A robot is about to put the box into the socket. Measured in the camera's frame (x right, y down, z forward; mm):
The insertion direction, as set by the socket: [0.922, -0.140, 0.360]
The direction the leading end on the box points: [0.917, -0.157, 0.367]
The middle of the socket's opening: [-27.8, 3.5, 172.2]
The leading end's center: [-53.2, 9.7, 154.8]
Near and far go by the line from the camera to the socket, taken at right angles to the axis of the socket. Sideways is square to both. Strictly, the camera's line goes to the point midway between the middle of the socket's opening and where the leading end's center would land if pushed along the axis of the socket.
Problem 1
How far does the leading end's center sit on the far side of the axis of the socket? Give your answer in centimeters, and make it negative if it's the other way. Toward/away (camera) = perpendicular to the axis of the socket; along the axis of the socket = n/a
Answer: -0.68
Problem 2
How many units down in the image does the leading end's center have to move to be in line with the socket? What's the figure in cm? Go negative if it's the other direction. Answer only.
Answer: -0.23
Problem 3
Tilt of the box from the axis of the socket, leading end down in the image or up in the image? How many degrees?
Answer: 1° up
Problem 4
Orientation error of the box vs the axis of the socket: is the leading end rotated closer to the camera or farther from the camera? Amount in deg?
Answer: 0°
